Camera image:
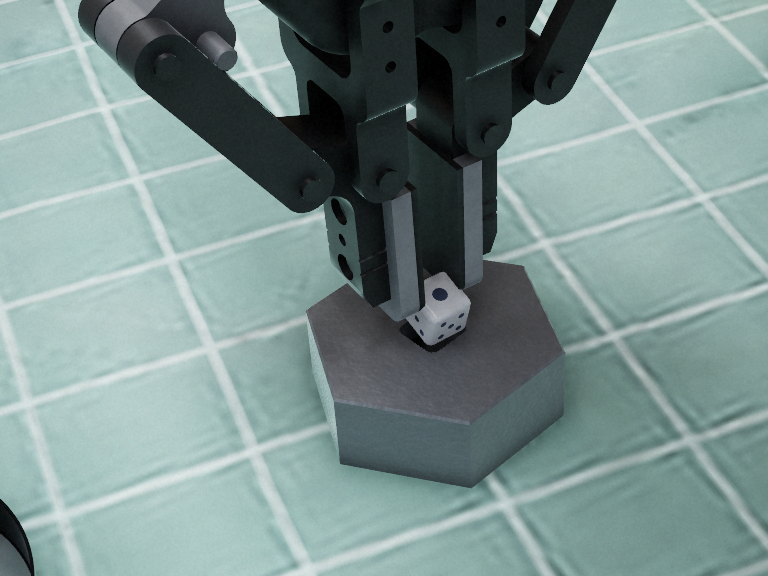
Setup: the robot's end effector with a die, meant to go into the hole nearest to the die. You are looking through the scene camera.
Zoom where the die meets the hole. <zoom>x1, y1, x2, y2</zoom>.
<zoom>370, 260, 490, 380</zoom>
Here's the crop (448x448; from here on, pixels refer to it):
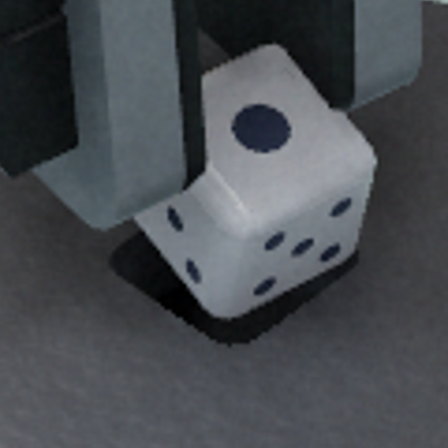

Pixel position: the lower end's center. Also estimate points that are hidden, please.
(238, 232)

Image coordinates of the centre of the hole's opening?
(234, 258)

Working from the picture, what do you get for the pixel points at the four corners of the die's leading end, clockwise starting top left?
(113, 205), (261, 131), (364, 260), (216, 336)

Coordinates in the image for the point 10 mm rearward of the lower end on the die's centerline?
(258, 142)

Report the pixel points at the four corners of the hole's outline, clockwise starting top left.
(96, 261), (234, 164), (372, 255), (234, 354)

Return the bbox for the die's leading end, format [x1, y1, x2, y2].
[113, 131, 364, 336]

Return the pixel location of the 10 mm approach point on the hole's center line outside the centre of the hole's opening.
(229, 141)

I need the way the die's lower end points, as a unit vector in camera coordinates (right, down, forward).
[-0.10, 0.58, 0.81]

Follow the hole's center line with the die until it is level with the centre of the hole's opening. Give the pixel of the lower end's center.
(240, 257)

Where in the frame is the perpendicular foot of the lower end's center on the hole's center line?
(233, 233)

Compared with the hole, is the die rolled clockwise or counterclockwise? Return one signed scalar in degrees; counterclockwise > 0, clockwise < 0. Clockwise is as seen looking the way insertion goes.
-10

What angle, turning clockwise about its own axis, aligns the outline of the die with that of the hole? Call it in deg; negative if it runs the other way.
-10

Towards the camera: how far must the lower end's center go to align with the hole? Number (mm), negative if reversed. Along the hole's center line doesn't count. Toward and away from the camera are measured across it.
0

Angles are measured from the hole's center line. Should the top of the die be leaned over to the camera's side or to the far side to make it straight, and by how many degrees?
To the far side, 13 degrees.

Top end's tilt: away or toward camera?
toward

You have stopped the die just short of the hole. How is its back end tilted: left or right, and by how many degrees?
Right, 8°
